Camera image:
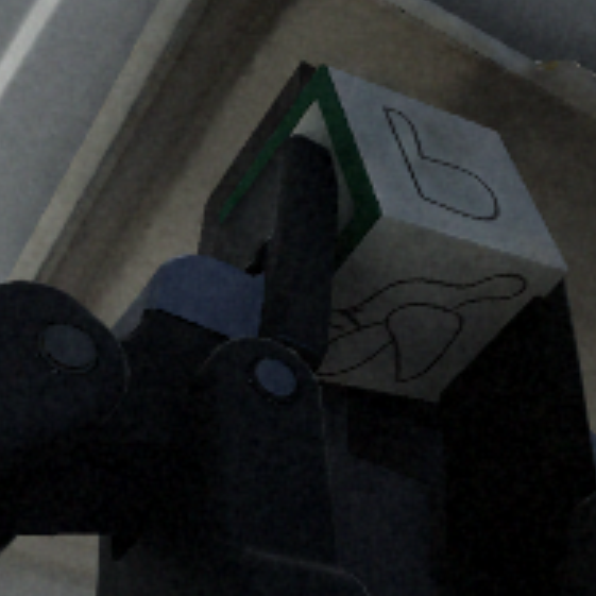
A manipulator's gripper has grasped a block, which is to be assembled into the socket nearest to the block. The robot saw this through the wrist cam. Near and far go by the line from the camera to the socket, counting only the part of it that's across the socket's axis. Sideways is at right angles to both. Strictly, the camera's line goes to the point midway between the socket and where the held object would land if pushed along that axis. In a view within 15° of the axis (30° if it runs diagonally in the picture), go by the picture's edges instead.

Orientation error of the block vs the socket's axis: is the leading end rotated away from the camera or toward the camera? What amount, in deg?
toward, 1°
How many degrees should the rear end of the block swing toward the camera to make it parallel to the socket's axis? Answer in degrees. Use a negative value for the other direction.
1
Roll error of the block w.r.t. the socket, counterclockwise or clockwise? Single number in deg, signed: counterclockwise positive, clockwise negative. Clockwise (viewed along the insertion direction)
15
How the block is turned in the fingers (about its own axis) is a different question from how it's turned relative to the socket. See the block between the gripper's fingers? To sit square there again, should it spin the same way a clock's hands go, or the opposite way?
It should spin the same way as a clock's hands, by 16°.
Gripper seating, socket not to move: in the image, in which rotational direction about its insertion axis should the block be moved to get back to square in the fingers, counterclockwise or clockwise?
Clockwise
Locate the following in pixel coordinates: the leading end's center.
[328, 309]
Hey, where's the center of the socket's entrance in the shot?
[438, 410]
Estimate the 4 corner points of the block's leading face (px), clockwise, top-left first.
[217, 214], [390, 262], [441, 405], [250, 368]
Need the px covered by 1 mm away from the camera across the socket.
4.0
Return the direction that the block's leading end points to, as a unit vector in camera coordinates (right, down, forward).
[-0.54, 0.67, 0.52]
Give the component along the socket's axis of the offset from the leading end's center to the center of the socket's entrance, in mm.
3.5 mm
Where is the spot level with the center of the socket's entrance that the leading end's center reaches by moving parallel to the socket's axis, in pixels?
[316, 323]
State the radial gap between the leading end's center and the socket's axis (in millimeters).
22.6 mm
